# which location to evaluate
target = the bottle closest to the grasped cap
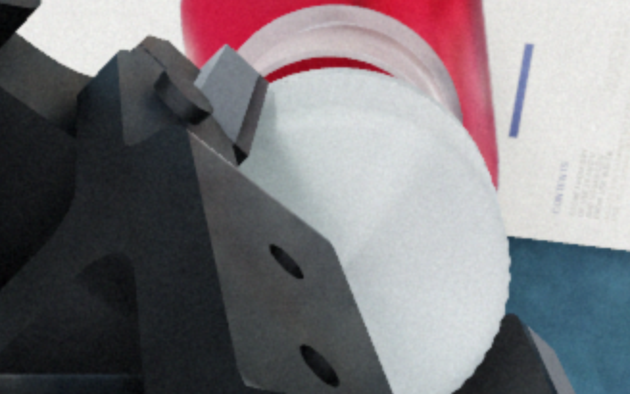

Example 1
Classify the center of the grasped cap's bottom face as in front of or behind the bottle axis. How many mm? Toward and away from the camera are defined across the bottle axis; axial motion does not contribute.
2.5 mm behind
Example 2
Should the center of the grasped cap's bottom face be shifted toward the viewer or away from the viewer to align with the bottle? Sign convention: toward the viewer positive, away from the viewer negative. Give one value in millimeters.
+2.5
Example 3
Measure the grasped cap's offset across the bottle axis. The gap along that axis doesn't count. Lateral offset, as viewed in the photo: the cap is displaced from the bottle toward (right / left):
Right
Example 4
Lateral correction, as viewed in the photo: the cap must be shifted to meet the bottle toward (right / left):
Left
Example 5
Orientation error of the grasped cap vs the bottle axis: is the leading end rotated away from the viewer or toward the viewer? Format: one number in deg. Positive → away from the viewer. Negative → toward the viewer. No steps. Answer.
-1
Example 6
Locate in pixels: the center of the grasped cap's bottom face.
(339, 222)
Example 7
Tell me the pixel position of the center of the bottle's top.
(330, 169)
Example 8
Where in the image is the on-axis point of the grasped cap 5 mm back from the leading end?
(337, 237)
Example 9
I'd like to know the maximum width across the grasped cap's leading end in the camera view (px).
313
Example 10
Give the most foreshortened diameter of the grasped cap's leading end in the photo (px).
298
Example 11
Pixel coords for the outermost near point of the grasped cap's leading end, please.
(361, 68)
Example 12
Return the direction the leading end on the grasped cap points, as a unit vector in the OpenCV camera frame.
[-0.01, -0.24, 0.97]
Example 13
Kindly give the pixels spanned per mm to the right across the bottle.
7.1
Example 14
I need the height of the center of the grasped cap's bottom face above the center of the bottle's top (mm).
14.1
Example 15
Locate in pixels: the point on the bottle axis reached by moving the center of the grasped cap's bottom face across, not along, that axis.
(324, 201)
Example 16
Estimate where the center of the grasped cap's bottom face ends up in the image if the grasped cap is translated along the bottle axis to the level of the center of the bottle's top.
(343, 188)
